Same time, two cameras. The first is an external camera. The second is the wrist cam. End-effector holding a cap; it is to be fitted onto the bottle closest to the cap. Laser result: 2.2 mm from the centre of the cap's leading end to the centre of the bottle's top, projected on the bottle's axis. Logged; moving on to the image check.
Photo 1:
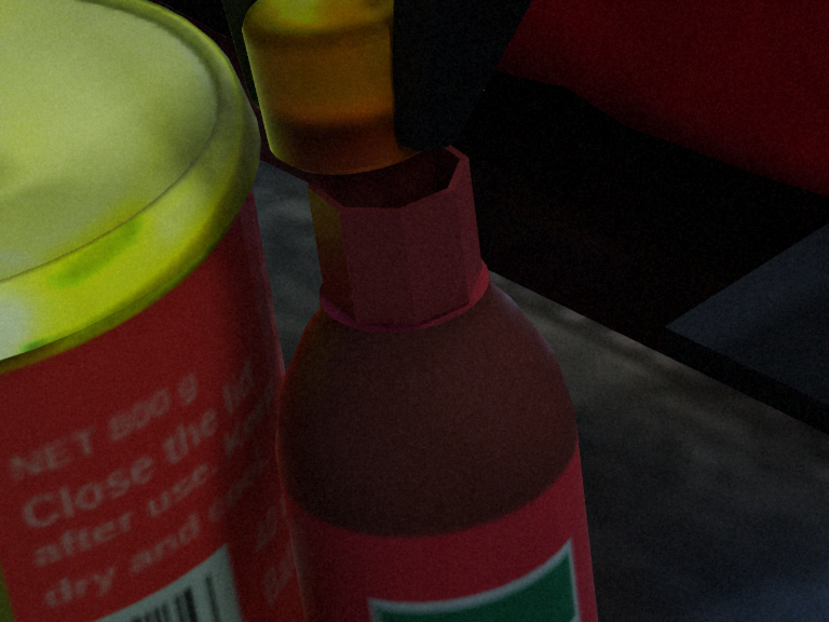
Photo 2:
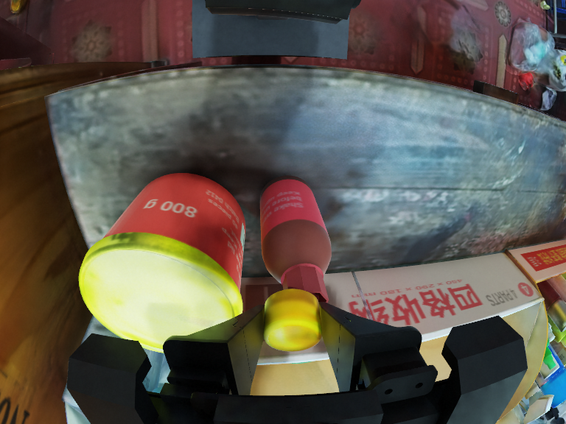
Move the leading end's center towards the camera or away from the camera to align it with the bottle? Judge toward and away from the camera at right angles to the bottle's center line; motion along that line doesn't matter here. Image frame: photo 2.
away
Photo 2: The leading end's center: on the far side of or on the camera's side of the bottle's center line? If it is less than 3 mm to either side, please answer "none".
camera's side
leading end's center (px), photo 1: (364,134)
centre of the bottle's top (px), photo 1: (387,172)
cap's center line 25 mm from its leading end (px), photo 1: (336,7)
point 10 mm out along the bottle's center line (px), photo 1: (380,122)
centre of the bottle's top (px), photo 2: (307,304)
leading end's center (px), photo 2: (291,304)
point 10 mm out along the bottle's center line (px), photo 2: (309,316)
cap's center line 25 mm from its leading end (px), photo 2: (292,337)
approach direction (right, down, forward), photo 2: [-0.09, -0.53, 0.85]
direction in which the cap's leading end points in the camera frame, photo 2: [0.00, -0.54, 0.84]
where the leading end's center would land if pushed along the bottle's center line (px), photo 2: (291,301)
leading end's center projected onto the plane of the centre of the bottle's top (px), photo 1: (365,144)
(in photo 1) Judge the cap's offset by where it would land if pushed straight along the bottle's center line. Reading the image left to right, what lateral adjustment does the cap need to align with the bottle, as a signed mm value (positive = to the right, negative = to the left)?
+3.2 mm
